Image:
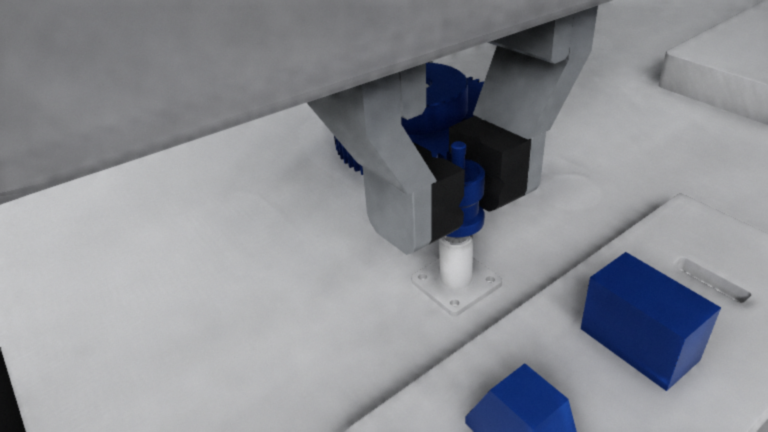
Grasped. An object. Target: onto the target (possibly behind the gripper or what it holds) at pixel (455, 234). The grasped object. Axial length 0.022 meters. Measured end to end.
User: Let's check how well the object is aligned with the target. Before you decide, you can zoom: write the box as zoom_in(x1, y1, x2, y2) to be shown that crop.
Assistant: zoom_in(380, 100, 540, 260)
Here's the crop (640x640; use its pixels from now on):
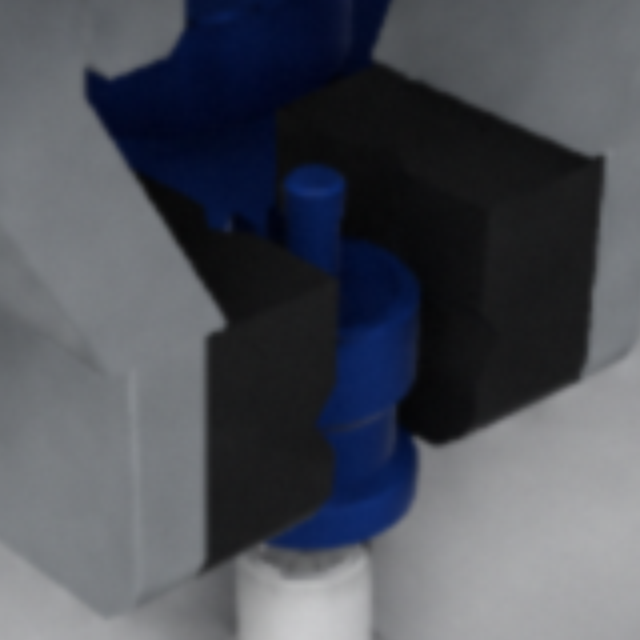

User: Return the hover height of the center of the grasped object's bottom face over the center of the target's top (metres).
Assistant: 0.0021 m

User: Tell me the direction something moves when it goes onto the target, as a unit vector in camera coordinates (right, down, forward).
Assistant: [0.08, 0.78, 0.62]

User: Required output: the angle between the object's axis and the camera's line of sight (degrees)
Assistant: 54 deg

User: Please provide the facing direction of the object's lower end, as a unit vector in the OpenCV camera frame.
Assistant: [0.04, 0.81, 0.58]

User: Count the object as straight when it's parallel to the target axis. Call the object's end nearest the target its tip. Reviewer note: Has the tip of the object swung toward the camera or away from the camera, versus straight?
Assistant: The tip has swung 3° toward the camera.

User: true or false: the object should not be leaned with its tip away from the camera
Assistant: false

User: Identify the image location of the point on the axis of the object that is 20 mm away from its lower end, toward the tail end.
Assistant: (313, 202)

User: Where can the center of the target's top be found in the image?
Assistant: (303, 539)

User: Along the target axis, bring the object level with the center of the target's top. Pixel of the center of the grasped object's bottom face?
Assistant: (304, 513)

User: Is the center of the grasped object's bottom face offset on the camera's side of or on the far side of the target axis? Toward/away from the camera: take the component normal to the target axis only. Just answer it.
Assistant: far side

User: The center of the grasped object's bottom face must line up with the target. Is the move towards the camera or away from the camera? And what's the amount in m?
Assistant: towards, 0.0025 m

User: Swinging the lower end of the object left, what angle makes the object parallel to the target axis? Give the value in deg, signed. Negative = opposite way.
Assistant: -2

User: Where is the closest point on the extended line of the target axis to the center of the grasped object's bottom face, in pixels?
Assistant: (303, 513)

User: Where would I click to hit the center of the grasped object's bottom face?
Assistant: (304, 487)
